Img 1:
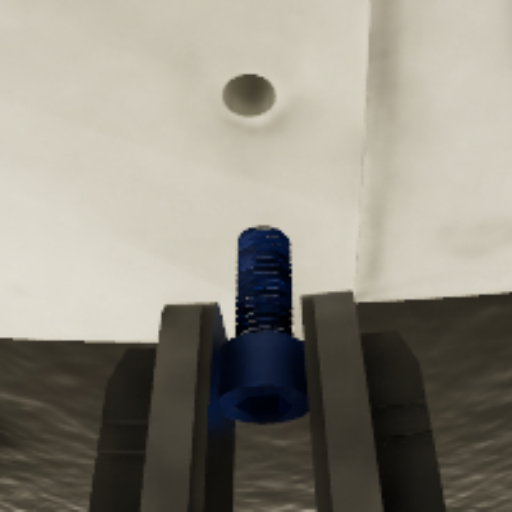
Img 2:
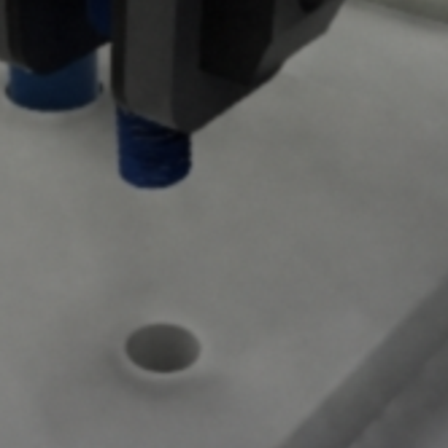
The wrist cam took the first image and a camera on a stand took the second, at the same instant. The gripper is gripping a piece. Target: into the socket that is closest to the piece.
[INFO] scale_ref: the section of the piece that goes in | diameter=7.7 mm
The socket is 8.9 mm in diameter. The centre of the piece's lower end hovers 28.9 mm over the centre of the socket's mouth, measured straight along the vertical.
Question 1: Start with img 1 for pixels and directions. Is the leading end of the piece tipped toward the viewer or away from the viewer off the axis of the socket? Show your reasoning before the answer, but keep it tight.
If it were straight, the piece would be seen about 48° from end-on
It's seen about 52° from end-on
Its back end leans 52 - 48 = 4° away from the viewer, so its leading end points toward the viewer
Answer: toward
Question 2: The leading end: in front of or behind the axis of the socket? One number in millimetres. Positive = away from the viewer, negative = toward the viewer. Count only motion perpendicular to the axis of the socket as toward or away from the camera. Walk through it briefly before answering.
Img 1: leading end at [263, 241], socket at [249, 96]
Img 2: leading end at [155, 170], socket at [163, 346]
Let g be the gap along the axis, d the offset away from img 1's camera, and s the offset to the right in img 1
s ≈ 2.7 mm
In img 1 it looks 21.1 mm out along the axis: 0.6 g + 0.8 d - 0.01 s = 21.1
In img 2 it looks 18.6 mm out along the axis: 0.77 g - 0.48 d - 0.43 s = 18.6
Solving: g = 28.7 mm, d = 4.9 mm
Answer: +4.9
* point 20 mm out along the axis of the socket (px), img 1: [246, 175]
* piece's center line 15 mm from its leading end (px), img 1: [264, 329]
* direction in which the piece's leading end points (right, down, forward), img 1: [0.00, -0.68, 0.73]
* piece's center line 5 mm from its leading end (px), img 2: [153, 131]
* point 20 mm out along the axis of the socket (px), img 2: [165, 211]
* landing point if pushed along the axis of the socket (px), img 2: [152, 375]
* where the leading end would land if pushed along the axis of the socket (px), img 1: [264, 118]
